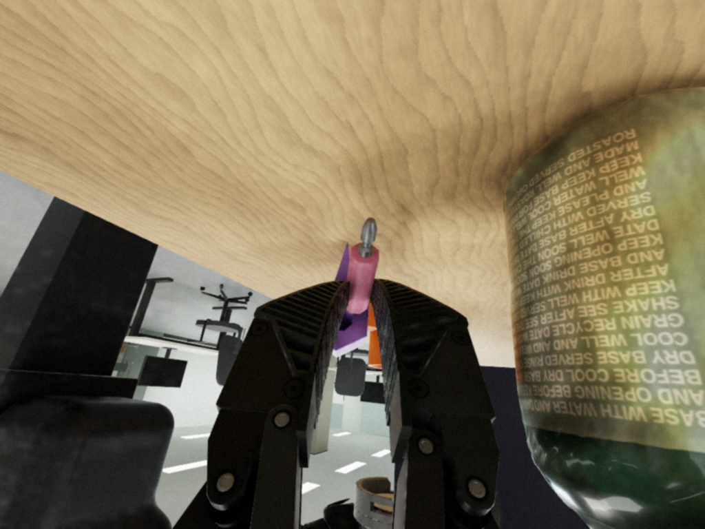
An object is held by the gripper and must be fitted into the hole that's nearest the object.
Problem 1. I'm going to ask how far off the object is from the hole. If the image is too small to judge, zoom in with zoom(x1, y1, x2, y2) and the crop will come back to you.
zoom(320, 240, 430, 350)
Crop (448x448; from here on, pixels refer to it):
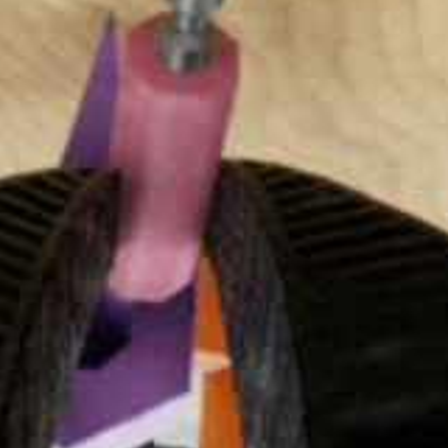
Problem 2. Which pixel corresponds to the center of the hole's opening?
[78, 311]
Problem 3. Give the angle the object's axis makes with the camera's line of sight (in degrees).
35°
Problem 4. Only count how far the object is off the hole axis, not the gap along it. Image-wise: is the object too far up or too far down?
Too far up
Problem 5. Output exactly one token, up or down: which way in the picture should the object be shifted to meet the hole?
down
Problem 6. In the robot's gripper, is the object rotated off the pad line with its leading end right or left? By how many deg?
Left, 3°
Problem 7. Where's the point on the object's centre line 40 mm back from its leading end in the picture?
[185, 39]
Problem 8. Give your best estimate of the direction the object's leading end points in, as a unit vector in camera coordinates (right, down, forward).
[-0.10, 0.66, 0.75]
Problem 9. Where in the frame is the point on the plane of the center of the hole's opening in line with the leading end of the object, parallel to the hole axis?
[143, 266]
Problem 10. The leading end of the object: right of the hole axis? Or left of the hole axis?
Right
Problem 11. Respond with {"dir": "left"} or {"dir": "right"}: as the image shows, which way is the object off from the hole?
{"dir": "right"}
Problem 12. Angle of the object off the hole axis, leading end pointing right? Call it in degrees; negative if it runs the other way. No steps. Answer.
-4
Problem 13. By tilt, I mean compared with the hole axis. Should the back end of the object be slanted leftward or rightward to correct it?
It should be slanted leftward.
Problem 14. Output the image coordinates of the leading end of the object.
[144, 260]
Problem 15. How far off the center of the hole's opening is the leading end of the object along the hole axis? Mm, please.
Unclear from nearly end-on: about 0 to 12 mm. A side view would settle it.
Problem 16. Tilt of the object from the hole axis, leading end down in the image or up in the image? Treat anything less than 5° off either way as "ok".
Down
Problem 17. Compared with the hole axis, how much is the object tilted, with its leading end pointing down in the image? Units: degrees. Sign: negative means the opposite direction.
20
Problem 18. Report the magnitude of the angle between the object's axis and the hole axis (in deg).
20°
